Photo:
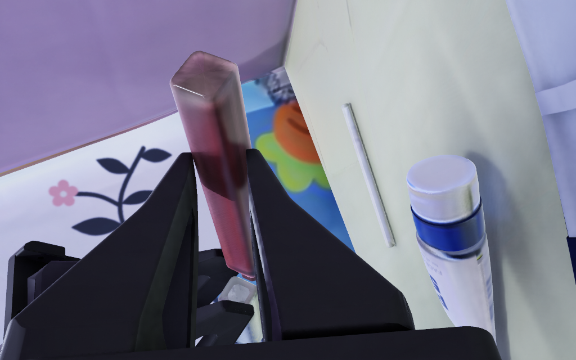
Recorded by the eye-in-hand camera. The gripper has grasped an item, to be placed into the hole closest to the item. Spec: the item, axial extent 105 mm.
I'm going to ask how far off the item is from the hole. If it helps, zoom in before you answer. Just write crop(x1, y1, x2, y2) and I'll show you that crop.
crop(210, 240, 310, 340)
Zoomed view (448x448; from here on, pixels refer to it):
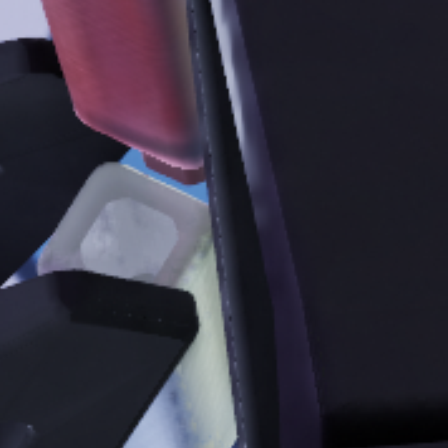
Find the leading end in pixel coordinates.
[186, 144]
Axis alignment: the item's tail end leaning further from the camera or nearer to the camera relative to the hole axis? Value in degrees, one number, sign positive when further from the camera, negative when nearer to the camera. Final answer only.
-0.6
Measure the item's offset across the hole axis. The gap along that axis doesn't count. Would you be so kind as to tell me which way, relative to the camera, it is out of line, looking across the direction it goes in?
Away from the camera
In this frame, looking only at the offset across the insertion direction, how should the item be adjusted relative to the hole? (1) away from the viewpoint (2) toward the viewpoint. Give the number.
2
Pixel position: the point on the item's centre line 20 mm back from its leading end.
[158, 34]
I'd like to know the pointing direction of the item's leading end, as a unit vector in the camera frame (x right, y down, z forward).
[0.05, 0.53, 0.84]
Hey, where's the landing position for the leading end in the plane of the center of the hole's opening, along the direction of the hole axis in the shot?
[189, 161]
